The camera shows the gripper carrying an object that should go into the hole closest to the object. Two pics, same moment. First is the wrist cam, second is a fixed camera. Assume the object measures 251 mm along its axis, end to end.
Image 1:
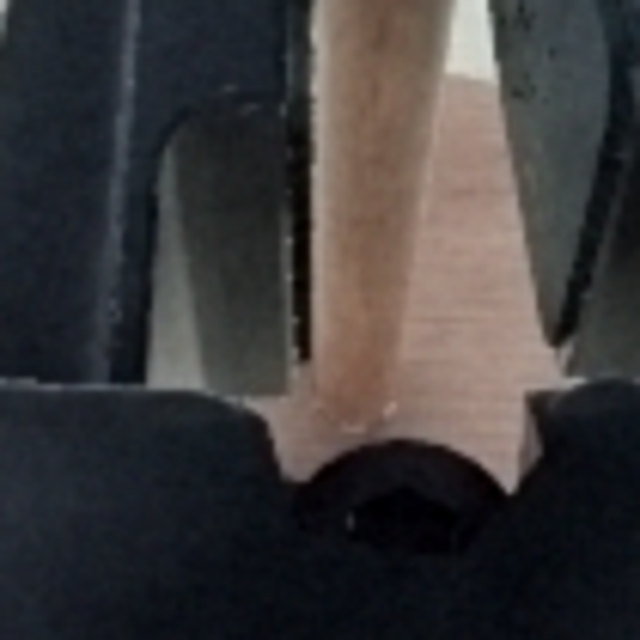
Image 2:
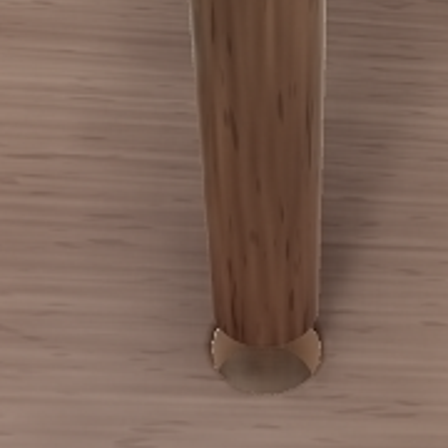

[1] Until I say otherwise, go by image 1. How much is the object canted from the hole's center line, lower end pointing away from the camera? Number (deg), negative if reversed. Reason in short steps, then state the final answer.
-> If it were straight, the object would be seen about 26° from end-on
It's seen about 16° from end-on
Its top leans 26 - 16 = 10° nearer to the camera, so its lower end points further from the camera
Answer: +10

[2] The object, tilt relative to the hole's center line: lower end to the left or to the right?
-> Left

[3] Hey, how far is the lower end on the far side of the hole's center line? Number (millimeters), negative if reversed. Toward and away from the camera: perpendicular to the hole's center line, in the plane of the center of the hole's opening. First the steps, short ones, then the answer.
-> Image 1: lower end at [355, 393], hole at [354, 393]
Image 2: lower end at [265, 311], hole at [266, 344]
Let g be the gap along the axis, d the offset away from image 1's camera, and s the offset to the right in image 1
s ≈ 0.0 mm
In image 1 it looks 0.1 mm out along the axis: 0.44 g + 0.9 d = 0.1
In image 2 it looks 3.7 mm out along the axis: 0.54 g - 0.83 d - 0.11 s = 3.7
Solving: g = 4.0 mm, d = -1.8 mm
Answer: -1.8
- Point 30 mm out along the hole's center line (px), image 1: [352, 304]
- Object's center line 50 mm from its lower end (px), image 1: [364, 288]
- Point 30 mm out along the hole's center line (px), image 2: [275, 169]
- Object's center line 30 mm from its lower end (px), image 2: [259, 86]
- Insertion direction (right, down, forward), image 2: [-0.11, 0.58, 0.81]
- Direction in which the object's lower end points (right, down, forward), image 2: [-0.05, 0.71, 0.70]
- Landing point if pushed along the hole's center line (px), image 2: [264, 331]
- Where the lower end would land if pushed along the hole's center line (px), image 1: [355, 403]

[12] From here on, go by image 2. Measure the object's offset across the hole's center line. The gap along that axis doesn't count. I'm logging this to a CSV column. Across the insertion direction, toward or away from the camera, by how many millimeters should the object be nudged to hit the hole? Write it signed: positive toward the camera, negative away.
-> 1.8

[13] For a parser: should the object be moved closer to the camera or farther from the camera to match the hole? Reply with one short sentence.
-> It should be moved closer to the camera.
